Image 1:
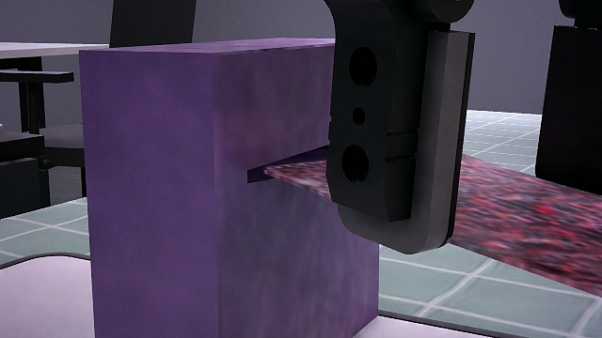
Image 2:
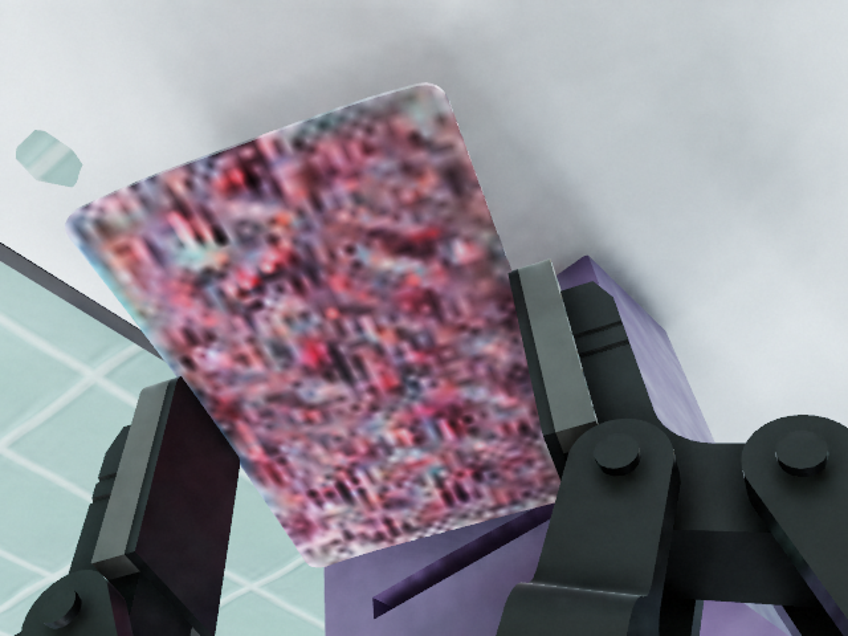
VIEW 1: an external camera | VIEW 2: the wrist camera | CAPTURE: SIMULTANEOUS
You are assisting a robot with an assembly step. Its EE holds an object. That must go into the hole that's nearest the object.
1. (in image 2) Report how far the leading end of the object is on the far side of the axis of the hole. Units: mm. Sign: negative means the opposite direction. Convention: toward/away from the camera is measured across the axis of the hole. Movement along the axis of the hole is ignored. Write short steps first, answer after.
Image 2: leading end at (448, 529), hole at (482, 545)
Image 1: leading end at (352, 157), hole at (311, 160)
Let g be the gap along the axis, d the offset away from image 2's camera, and s the offset downward in image 2
s ≈ 0.7 mm
In image 2 it looks 7.0 mm out along the axis: 0.72 g + 0.7 d = 7.0
In image 1 it looks -1.5 mm across the axis (down is positive): 0.62 d - 0.79 s = -1.5
Solving: g = 11.2 mm, d = -1.5 mm
Final answer: -1.5
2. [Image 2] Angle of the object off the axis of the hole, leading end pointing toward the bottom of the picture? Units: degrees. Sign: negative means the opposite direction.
20
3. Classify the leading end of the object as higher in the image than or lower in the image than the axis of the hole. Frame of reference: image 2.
Lower
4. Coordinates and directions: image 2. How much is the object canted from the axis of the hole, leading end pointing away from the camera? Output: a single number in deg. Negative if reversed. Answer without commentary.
11
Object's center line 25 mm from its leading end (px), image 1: (430, 183)
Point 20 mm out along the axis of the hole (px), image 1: (386, 166)
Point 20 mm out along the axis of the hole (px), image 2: (415, 505)
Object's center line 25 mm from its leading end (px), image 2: (402, 444)
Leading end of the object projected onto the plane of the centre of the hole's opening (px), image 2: (485, 551)
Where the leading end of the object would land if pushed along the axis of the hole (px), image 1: (310, 153)
